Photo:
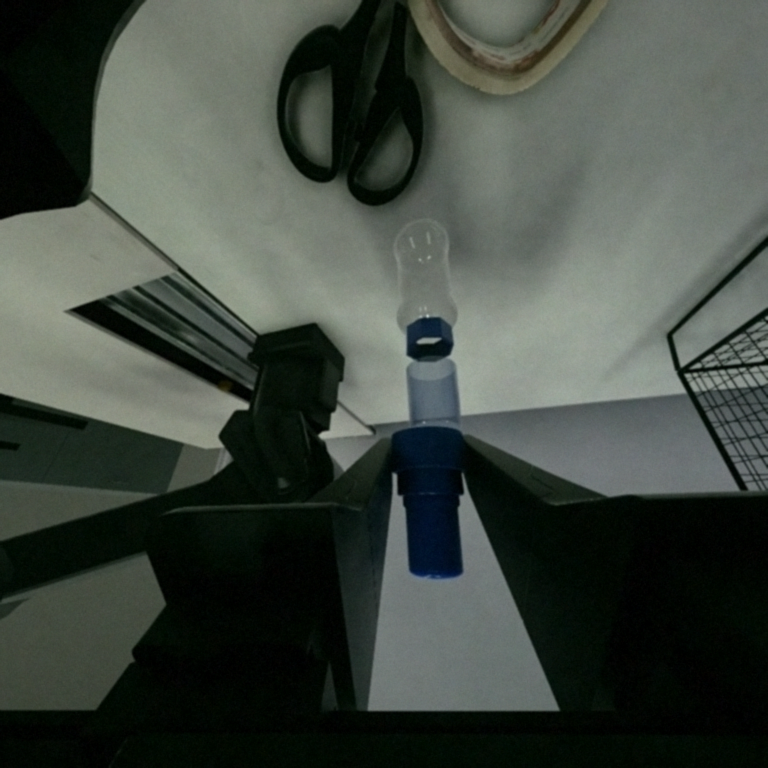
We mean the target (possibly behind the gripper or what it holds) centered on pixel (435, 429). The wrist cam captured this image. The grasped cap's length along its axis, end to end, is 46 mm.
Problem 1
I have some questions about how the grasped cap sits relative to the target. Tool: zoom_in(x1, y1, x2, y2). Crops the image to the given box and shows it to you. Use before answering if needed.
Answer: zoom_in(290, 350, 560, 620)
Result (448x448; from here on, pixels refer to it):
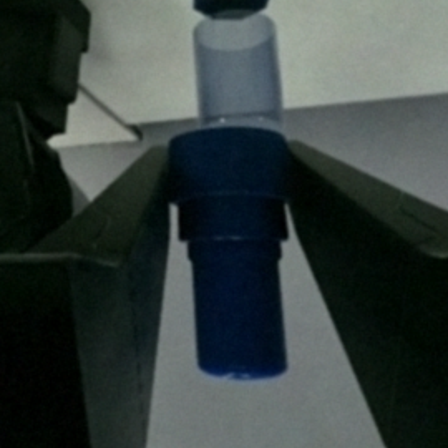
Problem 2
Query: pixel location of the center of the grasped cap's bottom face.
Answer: x=225, y=142
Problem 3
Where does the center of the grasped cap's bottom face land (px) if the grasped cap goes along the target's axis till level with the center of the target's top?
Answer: x=225, y=131
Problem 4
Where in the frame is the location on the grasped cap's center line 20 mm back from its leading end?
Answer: x=232, y=232
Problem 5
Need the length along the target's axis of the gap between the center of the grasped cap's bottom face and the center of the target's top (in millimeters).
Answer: 2.8
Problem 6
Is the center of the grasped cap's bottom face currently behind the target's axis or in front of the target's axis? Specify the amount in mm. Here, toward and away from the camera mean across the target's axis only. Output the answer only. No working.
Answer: 1.7 mm in front
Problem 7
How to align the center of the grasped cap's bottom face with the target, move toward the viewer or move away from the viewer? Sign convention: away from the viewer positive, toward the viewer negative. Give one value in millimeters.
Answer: 1.7
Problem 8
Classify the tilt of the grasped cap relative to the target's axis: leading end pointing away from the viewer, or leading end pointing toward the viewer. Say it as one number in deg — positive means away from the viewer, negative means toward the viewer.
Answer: -2
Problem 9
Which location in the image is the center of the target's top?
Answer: x=241, y=132
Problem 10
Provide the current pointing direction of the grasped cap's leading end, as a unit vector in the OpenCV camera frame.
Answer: [0.00, -0.90, 0.44]
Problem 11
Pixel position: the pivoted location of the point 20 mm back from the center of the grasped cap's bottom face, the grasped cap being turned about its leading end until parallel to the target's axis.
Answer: x=231, y=232
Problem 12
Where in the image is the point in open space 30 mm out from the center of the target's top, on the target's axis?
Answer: x=252, y=269
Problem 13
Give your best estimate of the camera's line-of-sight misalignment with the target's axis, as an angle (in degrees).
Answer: 72
